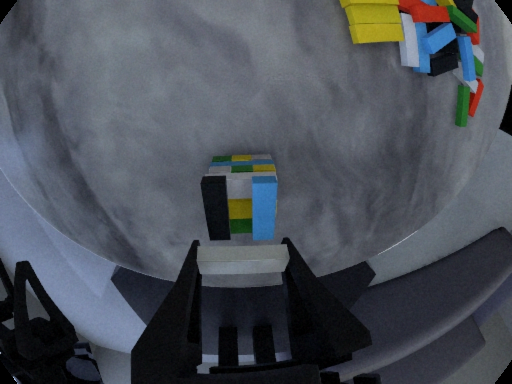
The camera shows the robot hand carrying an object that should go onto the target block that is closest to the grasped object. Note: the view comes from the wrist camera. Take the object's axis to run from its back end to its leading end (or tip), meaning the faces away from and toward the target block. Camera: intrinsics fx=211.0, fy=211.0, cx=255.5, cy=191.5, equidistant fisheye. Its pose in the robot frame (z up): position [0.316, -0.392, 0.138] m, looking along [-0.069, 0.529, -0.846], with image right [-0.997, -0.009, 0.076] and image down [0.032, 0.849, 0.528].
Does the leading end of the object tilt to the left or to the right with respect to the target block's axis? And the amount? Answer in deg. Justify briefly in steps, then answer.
Leading end at (242, 252)
10 mm back along its center line: (243, 267)
If it were straight, that would be at (242, 266)
The difference has a component of 0.5 px to the right
At about 1.78 px/mm, that's 0.5 / 1.78 = 0.3 mm
Its back end leans asin(0.3 / 10) = 2° that way, so its leading end points to the left
Final answer: Left, 2 deg
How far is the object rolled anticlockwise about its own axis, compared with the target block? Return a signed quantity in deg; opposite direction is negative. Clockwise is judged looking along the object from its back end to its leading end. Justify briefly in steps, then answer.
Across its leading end, its midline runs from (199, 253) to (284, 251)
Matched to the target block, that would run from (199, 254) to (284, 249)
So it's rolled about 4° clockwise
Final answer: -4
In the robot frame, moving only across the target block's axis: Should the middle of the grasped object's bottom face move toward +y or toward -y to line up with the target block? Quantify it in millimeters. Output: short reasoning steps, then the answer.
Move to the right ≈ -0.2 mm, along [-1.00, 0.01, 0.00]
Move further from the camera ≈ 0.3 mm, along [0.01, 1.00, 0.00]
y: -0.2 × 0.01 + 0.3 × 1.0 = 0.3 mm
Final answer: +y, 0.3 mm
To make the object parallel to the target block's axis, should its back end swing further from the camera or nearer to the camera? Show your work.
If it were straight, the object would be seen about 48° from end-on
It's seen about 59° from end-on
Its back end leans 59 - 48 = 11° further from the camera, so its leading end points nearer to the camera
Final answer: Nearer
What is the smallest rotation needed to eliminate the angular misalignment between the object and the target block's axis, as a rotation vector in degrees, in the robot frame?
[10, 2, 0]
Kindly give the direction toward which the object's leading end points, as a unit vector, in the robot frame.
[0.03, -0.17, -0.98]
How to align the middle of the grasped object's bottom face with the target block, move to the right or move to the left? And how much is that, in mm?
Left, 0.2 mm
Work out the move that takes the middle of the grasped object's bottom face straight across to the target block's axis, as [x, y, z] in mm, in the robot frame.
[0.3, 0.3, 0.0]
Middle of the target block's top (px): (240, 210)
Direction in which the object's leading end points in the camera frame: [-0.10, -0.67, 0.74]
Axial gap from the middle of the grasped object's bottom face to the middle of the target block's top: 42.3 mm
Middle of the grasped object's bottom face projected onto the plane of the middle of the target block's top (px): (240, 210)
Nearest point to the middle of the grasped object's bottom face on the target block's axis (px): (241, 253)
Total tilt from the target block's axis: 10 deg
